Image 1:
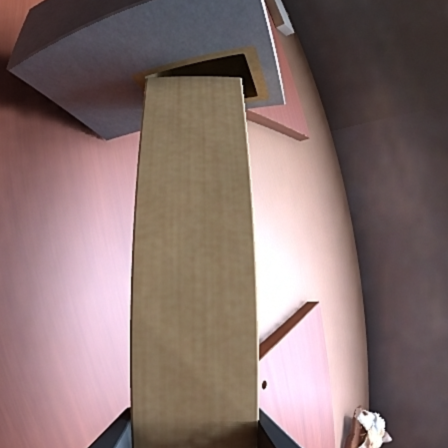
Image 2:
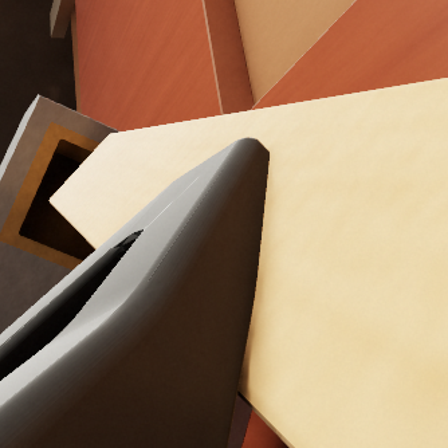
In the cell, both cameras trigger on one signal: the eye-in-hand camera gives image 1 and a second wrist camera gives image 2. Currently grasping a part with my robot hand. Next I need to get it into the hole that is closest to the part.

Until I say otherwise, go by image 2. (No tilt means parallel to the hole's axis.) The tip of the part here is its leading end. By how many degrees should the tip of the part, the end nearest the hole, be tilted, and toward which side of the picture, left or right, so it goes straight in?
3° to the left
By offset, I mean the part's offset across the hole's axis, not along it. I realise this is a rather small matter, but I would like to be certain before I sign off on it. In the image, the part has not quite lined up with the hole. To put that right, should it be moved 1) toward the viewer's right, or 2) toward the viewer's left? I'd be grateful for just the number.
2
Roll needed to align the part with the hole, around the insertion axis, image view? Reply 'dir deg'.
ccw 20
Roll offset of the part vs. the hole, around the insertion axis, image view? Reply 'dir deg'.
cw 20
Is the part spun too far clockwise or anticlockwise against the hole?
clockwise
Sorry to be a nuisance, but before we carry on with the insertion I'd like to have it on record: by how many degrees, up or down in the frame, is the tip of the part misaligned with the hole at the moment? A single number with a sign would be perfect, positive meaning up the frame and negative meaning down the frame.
+5°
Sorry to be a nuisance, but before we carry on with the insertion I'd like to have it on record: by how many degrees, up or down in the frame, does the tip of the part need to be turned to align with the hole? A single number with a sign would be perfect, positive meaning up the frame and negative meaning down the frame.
-5°
